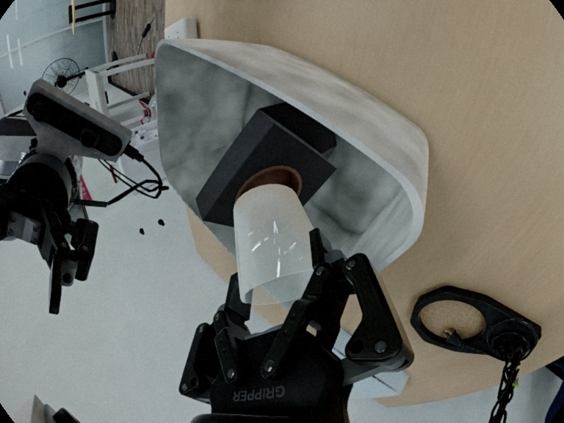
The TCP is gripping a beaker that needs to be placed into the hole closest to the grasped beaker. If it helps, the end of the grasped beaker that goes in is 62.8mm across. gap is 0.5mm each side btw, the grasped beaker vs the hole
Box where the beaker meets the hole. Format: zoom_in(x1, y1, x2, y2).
zoom_in(200, 130, 380, 310)
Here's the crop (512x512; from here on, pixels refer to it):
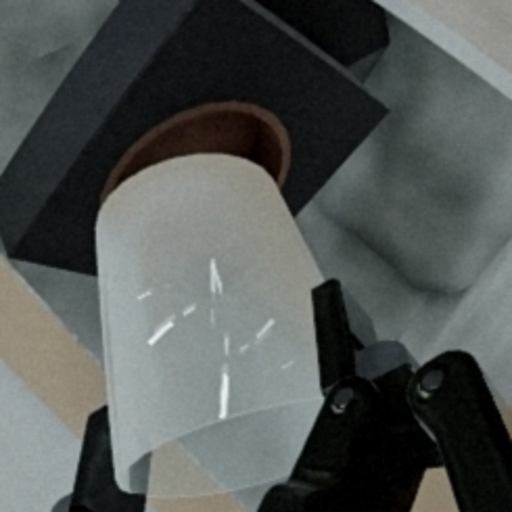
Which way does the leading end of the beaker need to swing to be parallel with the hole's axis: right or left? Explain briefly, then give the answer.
Leading end at [188, 218]
50 mm back along its center line: [226, 356]
If it were straight, that would be at [263, 336]
The difference has a component of 41.9 px left
At about 3.54 px/mm, that's 41.9 / 3.54 = 11.8 mm
Its rear end leans asin(11.8 / 50) = 14° that way, so its leading end points right
Answer: Left
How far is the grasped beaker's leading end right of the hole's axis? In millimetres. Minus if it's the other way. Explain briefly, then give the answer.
Leading end at [188, 218], hole at [199, 190]
Gap along the axis ≈ 9.2 mm
Pushed straight in, it lands at [176, 199]
Its miss has a component of 23.9 px left
Scale that way ≈ 3.01 px/mm
Offset = 23.9 / 3.01 = 7.9 mm
Answer: -7.9
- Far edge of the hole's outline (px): [228, 237]
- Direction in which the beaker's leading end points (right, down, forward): [-0.25, -0.79, 0.56]
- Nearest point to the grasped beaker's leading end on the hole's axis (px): [211, 208]
